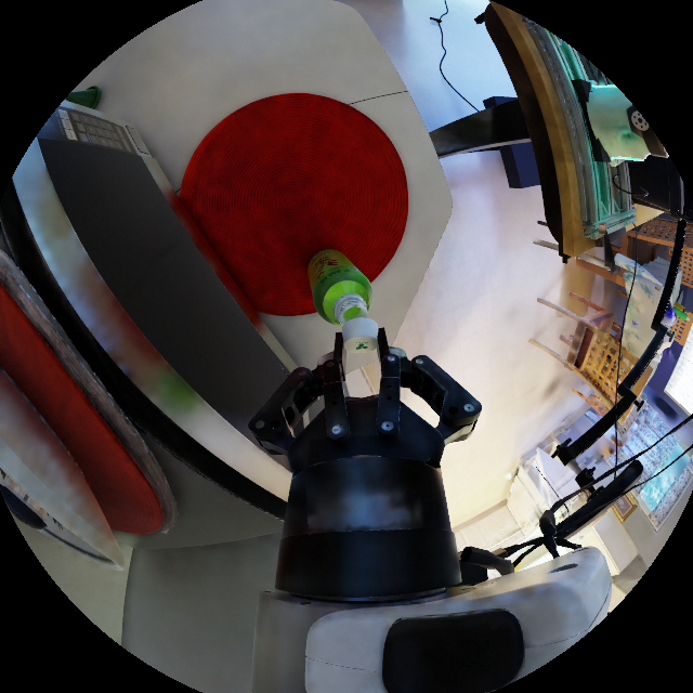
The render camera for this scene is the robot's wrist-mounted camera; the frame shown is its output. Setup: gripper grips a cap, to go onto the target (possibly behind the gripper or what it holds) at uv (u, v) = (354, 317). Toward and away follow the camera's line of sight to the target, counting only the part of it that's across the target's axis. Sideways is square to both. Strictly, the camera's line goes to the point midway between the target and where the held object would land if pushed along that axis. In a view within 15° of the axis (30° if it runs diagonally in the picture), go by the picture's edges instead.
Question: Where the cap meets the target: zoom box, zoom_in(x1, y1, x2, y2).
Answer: zoom_in(300, 280, 410, 390)
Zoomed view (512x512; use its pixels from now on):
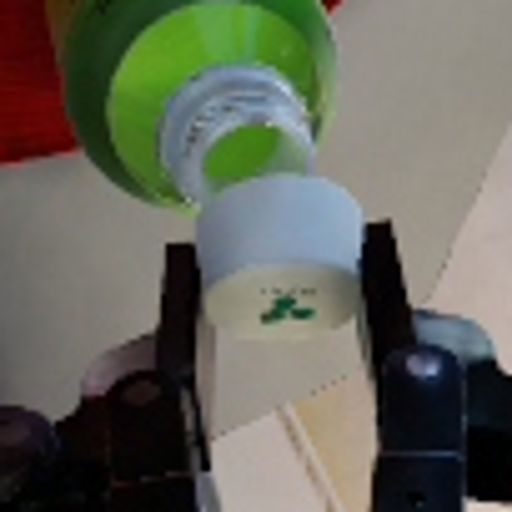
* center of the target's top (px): [252, 174]
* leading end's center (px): [277, 218]
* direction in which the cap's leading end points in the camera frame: [-0.04, -0.88, 0.47]
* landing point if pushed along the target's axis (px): [255, 175]
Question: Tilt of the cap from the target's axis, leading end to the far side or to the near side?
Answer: near side
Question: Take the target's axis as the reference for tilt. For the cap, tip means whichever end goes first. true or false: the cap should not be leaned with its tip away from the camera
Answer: false
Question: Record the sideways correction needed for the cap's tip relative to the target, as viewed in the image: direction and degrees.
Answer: Left, 19°
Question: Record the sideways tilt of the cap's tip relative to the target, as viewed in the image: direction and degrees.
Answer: Right, 19°
